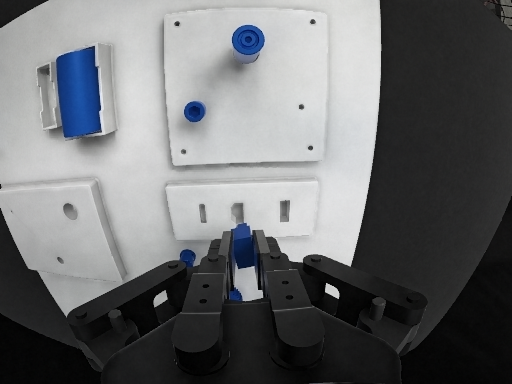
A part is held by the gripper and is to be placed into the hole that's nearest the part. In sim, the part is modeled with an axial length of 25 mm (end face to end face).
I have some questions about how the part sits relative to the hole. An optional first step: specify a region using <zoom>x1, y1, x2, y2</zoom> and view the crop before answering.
<zoom>200, 170, 300, 270</zoom>
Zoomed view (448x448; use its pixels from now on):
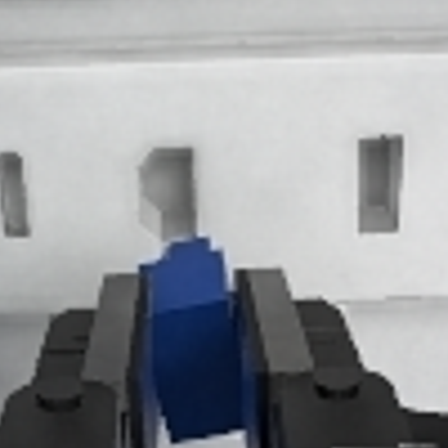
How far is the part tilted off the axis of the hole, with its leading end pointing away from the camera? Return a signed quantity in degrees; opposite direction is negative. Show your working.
Leading end at [194, 288]
20 mm back along its center line: [196, 354]
If it were straight, that would be at [197, 368]
The difference has a component of 13.3 px closer to the camera
At about 5.64 px/mm, that's 13.3 / 5.64 = 2.4 mm
Its tail end leans asin(2.4 / 20) = 7° that way, so its leading end points farther from the camera
Final answer: 7
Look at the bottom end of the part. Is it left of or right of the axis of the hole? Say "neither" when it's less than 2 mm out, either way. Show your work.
Leading end at [194, 288], hole at [165, 196]
Gap along the axis ≈ 24.9 mm
Pushed straight in, it lands at [191, 208]
Its miss has a component of 25.6 px right
Scale that way ≈ 5.76 px/mm
Offset = 25.6 / 5.76 = 4.4 mm
Final answer: Right
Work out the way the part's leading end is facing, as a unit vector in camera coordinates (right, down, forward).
[-0.07, -0.30, 0.95]
